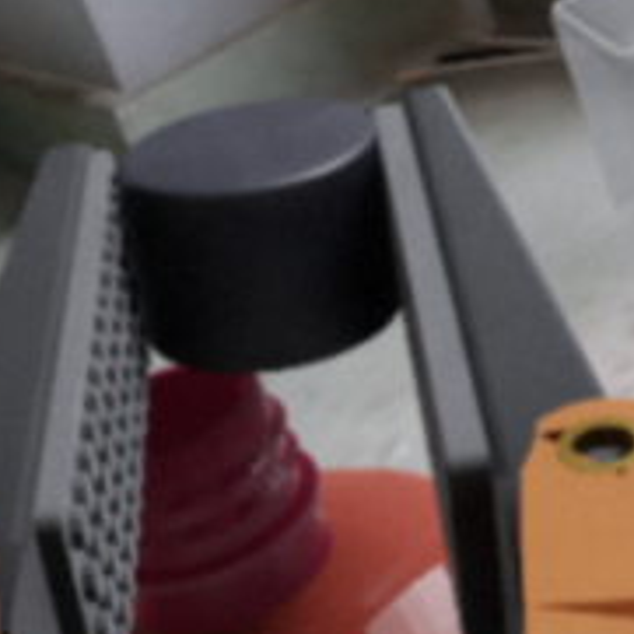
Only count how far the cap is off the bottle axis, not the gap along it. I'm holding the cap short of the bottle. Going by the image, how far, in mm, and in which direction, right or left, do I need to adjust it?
14.6 mm, left

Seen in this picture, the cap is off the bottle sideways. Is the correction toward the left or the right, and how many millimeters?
Toward the left, 14.6 mm

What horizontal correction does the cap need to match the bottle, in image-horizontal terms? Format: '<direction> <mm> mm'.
left 14.6 mm

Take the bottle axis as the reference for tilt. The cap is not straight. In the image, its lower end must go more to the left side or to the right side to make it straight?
right

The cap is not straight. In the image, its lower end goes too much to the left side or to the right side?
left

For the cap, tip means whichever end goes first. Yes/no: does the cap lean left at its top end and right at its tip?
no

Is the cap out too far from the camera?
No

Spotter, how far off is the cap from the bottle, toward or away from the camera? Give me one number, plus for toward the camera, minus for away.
+8.3 mm

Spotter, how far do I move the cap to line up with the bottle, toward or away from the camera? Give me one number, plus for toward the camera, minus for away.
-8.3 mm
